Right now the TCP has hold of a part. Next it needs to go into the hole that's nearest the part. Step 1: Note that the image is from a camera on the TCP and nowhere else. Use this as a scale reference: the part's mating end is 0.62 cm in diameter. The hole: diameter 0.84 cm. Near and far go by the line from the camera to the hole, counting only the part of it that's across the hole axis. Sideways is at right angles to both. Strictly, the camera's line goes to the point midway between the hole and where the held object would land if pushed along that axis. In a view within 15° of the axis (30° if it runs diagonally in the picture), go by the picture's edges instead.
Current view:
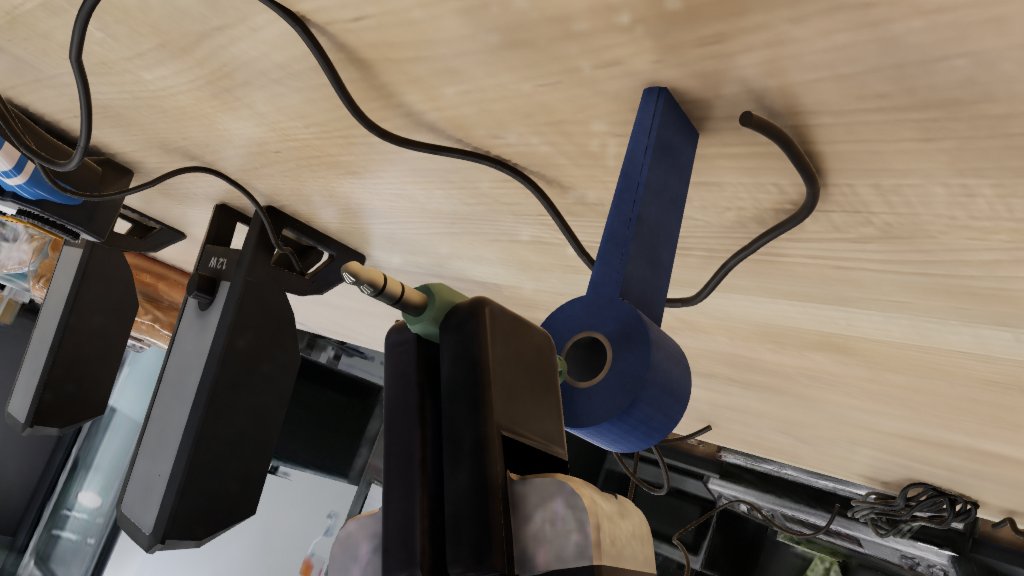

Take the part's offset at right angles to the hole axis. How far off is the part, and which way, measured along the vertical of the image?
4.8 mm toward the bottom
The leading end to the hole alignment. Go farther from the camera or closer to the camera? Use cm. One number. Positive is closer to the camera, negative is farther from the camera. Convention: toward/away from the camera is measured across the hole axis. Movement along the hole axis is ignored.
0.22
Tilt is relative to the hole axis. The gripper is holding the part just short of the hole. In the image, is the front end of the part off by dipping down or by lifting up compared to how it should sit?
up
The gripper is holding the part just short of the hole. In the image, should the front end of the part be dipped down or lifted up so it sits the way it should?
down
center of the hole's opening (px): (585, 359)
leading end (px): (553, 371)
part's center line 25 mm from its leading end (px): (467, 329)
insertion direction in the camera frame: [0.53, 0.37, 0.77]
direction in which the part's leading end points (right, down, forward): [0.55, 0.33, 0.77]
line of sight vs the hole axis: 33°
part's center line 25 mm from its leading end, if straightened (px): (470, 322)
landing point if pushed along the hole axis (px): (562, 376)
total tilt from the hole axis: 3°
